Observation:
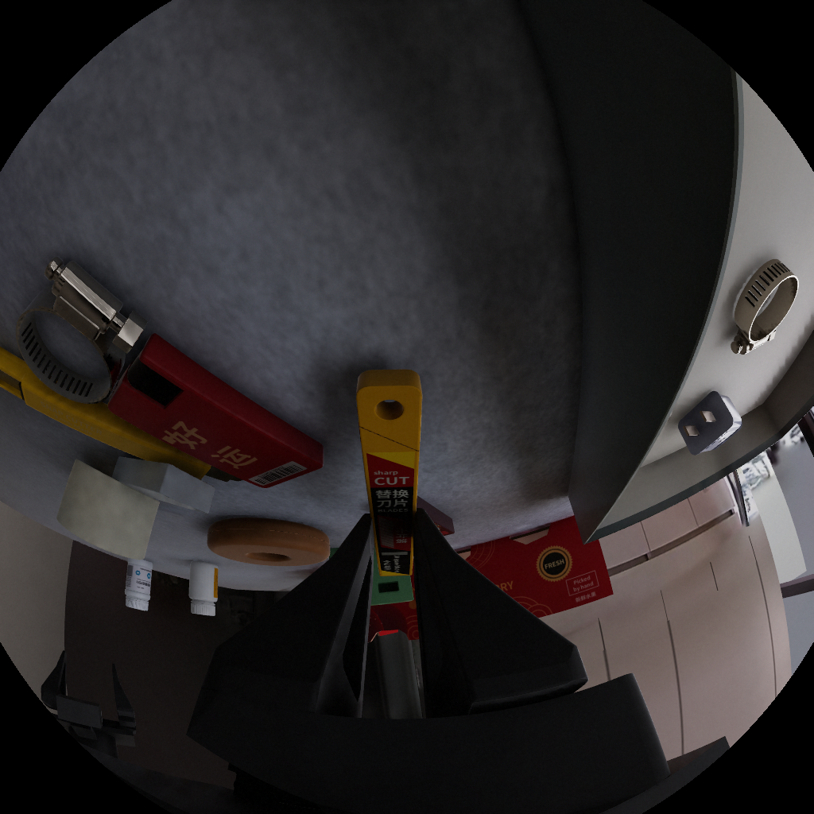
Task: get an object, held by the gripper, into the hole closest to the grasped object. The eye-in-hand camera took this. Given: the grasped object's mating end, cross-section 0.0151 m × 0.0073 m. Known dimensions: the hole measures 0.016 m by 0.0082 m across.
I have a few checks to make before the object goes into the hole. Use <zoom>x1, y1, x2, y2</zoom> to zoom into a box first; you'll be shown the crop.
<zoom>330, 480, 460, 610</zoom>
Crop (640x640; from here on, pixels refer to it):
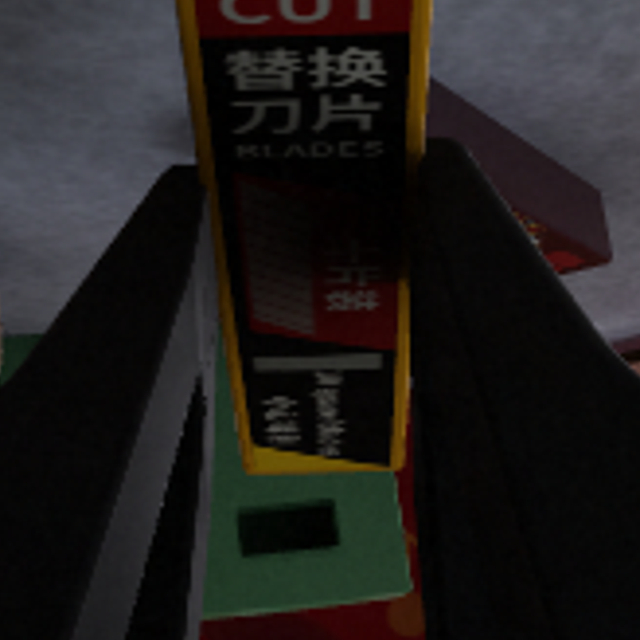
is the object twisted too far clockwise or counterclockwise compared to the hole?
clockwise
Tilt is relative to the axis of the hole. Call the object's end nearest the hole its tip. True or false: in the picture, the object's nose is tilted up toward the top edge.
False
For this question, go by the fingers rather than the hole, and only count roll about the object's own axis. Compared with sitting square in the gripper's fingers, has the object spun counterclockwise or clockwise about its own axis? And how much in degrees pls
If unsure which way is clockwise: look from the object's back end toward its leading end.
counterclockwise, 2°
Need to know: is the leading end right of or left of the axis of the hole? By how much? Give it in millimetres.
0 mm
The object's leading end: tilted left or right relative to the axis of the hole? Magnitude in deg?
right, 4°
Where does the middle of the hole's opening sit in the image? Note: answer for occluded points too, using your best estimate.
(287, 527)
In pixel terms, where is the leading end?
(322, 440)
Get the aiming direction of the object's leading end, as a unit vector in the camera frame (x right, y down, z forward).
[-0.01, 0.79, 0.62]
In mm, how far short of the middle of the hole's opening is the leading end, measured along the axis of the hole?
Hard to tell from nearly end-on: about 106 to 134 mm. A side view would settle it.
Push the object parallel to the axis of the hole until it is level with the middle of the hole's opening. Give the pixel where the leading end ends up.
(288, 531)
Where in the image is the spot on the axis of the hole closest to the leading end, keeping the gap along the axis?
(322, 433)
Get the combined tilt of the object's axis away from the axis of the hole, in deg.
16°
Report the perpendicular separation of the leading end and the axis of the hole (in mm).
1 mm
